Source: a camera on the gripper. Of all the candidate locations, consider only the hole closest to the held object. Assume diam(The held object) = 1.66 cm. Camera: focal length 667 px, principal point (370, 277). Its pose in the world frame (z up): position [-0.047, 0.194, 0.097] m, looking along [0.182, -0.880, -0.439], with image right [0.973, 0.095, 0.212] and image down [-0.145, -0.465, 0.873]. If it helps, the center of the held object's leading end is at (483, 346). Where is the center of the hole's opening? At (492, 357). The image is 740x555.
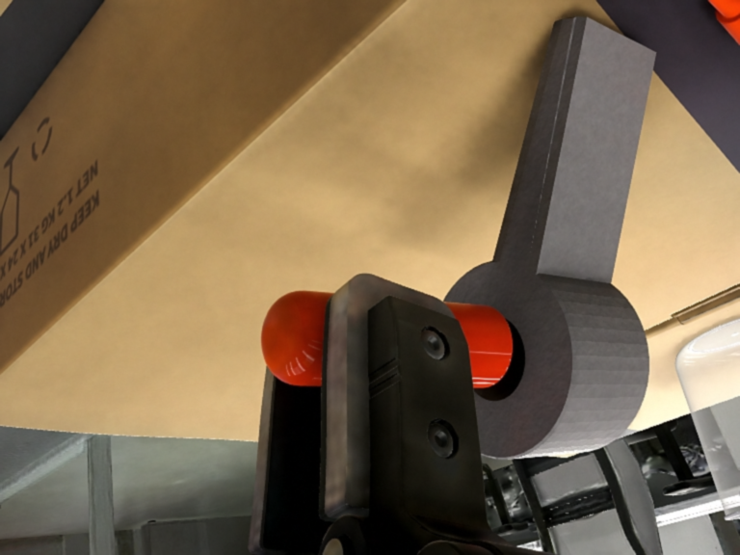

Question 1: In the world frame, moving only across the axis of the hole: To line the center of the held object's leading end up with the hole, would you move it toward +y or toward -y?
-y

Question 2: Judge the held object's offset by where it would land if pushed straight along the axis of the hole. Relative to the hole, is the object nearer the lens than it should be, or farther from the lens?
Nearer

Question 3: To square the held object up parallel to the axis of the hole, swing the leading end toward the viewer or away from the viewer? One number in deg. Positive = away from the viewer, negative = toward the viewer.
1

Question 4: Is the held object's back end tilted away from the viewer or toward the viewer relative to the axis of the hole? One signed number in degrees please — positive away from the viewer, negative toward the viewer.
1

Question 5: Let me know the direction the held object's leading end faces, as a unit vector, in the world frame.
[0.89, -0.46, 0.01]

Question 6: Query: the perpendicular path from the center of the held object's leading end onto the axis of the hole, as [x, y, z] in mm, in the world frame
[-2.0, -3.7, 0.5]

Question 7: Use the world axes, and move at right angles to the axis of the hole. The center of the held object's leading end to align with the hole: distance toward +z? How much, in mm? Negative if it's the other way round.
0.5

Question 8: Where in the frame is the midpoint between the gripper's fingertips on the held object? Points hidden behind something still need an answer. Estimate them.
(359, 330)

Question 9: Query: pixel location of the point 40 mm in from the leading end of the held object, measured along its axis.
(312, 338)

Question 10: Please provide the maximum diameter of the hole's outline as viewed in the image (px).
86 px

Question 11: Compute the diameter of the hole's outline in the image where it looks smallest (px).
62 px

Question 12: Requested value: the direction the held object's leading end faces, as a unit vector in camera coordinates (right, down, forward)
[0.82, 0.09, 0.56]

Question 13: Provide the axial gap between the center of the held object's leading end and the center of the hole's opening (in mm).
6.4 mm
